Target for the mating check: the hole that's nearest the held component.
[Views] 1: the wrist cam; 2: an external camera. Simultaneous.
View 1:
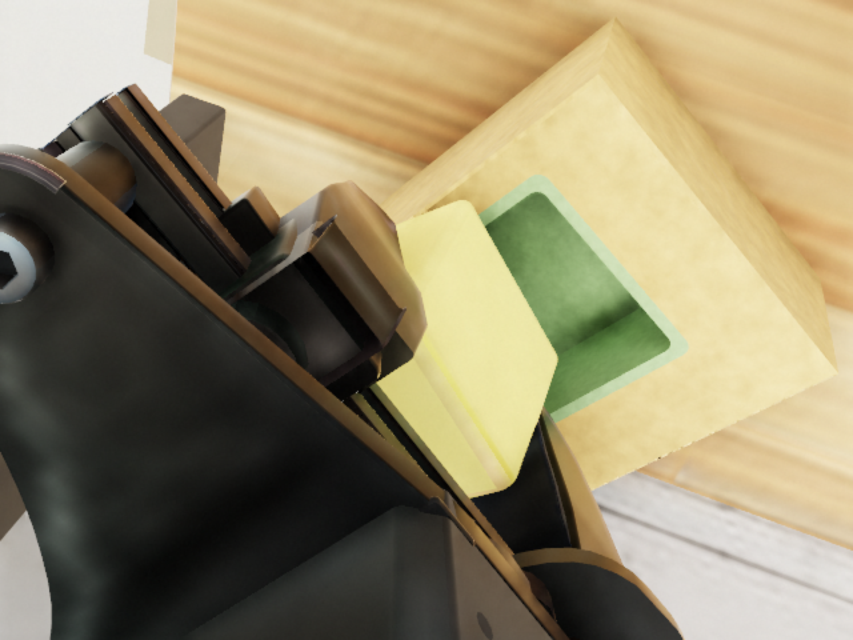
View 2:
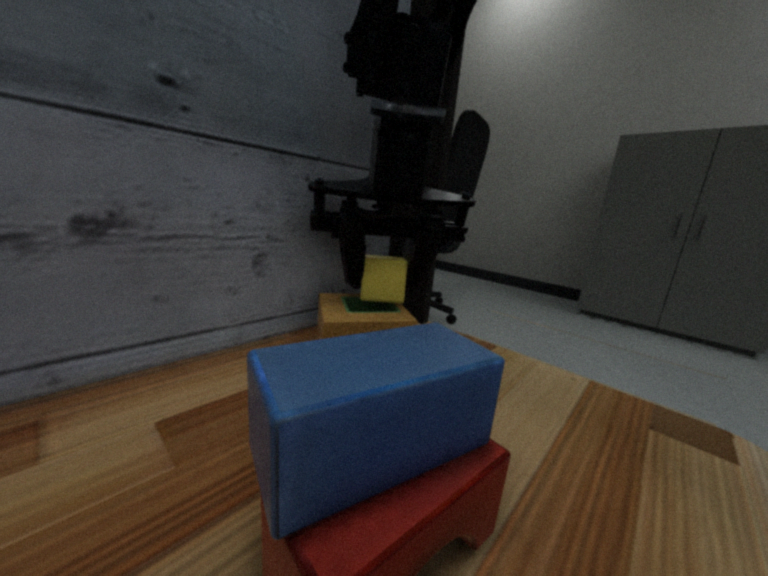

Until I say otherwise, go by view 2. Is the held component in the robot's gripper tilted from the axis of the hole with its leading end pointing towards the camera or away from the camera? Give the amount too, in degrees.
Towards, 5°

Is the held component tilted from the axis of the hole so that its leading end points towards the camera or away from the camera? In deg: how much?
Towards, 5°

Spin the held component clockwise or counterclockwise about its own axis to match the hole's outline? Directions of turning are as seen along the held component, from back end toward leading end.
Counterclockwise

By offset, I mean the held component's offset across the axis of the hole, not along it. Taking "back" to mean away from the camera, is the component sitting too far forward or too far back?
too far back

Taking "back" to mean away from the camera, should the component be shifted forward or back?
forward

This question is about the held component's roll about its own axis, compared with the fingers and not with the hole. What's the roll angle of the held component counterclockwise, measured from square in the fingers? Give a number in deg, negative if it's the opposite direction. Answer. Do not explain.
-6
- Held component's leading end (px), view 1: [438, 304]
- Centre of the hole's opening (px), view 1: [527, 320]
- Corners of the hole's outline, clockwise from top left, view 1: [387, 295], [539, 187], [675, 346], [517, 431]
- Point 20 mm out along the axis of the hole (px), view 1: [504, 398]
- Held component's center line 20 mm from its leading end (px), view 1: [395, 383]
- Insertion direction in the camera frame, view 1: [0.25, -0.53, 0.81]
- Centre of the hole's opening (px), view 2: [369, 304]
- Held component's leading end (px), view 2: [381, 298]
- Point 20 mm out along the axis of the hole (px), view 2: [371, 275]
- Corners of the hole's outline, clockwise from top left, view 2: [343, 297], [386, 297], [398, 311], [349, 311]
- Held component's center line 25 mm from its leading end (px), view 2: [384, 264]
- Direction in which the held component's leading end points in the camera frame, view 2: [-0.08, 0.98, 0.17]
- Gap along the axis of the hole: 1.5 mm
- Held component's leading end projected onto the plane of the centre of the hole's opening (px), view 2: [381, 300]
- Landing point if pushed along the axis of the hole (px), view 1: [440, 299]
